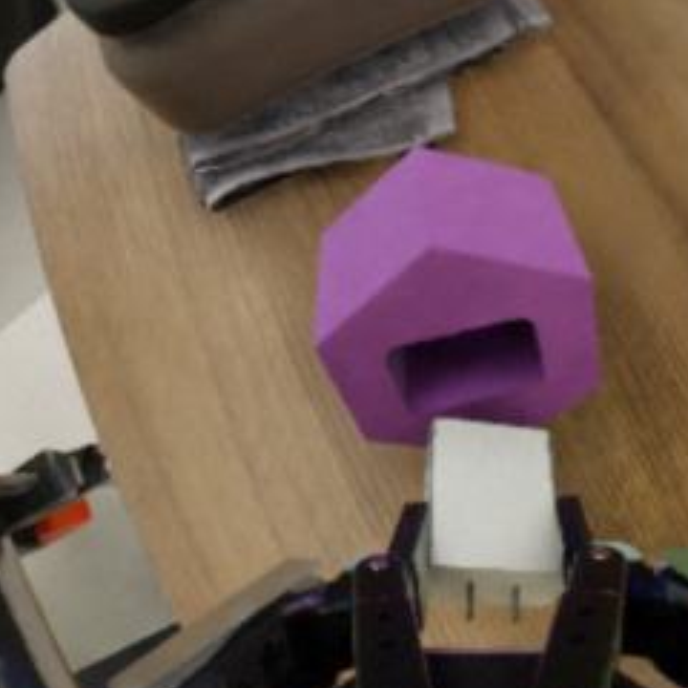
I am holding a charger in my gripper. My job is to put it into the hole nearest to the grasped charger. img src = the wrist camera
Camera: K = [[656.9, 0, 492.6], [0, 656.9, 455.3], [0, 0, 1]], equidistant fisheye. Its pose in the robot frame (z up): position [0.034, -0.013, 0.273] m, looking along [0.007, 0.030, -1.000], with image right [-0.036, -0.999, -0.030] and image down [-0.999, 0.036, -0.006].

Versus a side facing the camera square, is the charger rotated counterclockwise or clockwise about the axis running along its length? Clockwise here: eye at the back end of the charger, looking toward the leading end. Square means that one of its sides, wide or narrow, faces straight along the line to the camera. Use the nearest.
Clockwise
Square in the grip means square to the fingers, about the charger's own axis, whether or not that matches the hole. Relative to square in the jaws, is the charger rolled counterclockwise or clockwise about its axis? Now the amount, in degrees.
11° clockwise
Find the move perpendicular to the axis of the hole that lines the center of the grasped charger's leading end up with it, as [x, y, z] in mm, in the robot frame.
[16.2, 3.7, 23.4]
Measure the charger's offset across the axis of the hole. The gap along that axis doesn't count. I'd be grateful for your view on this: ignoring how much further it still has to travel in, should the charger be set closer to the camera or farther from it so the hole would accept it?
closer
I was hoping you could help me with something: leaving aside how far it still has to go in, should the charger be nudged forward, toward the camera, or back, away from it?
forward
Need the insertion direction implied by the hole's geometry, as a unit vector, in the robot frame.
[0.80, 0.14, -0.58]
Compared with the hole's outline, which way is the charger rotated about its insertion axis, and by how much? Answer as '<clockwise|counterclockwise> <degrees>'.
clockwise 19
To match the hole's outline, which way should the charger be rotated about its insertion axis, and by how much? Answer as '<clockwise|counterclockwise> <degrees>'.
counterclockwise 19
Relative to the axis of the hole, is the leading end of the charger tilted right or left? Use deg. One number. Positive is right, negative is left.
+8
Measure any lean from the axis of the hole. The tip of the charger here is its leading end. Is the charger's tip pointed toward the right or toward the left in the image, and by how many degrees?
Toward the right, 8°
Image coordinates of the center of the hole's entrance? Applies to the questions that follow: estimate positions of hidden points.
[467, 367]
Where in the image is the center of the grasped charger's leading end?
[489, 446]
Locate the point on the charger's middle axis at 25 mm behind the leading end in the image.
[490, 514]
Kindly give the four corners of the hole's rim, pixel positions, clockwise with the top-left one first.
[380, 351], [534, 313], [547, 383], [409, 416]
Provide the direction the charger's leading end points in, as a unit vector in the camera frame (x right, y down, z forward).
[-0.01, -0.80, 0.59]
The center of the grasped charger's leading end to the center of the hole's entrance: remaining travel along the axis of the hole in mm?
7.1 mm
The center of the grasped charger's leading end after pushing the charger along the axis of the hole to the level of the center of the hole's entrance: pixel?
[486, 428]
